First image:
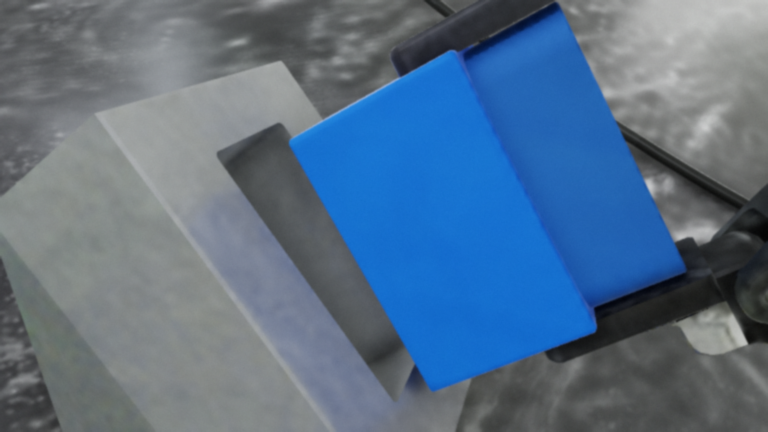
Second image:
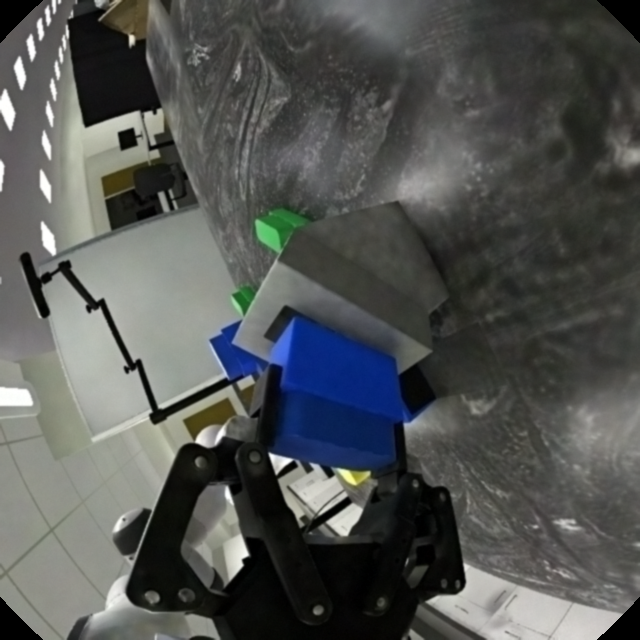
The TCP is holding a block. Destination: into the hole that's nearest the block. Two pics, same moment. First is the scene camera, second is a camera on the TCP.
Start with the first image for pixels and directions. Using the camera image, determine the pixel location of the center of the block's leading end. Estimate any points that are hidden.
[379, 247]
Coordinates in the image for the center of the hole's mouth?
[334, 253]
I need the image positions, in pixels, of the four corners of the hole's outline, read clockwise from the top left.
[214, 153], [280, 121], [429, 332], [395, 405]
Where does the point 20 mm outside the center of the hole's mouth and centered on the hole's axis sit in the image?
[403, 210]
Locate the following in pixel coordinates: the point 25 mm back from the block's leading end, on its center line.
[475, 202]
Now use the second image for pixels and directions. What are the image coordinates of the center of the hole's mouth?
[322, 347]
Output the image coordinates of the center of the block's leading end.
[334, 354]
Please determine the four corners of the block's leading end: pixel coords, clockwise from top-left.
[295, 315], [396, 358], [364, 384], [271, 349]
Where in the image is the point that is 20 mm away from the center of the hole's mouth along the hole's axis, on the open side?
[316, 375]
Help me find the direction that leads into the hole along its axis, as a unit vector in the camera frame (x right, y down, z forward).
[0.17, -0.69, 0.70]
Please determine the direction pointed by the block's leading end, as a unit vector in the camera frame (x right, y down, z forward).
[0.05, -0.70, 0.71]
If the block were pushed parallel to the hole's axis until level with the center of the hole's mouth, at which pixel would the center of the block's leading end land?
[336, 345]
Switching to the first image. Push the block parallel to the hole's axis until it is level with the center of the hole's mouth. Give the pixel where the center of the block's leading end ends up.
[356, 260]
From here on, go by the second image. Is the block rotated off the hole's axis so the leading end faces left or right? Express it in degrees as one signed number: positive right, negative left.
-7
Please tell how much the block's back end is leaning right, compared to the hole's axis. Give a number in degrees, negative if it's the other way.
7
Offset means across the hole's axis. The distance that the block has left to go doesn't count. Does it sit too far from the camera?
No.
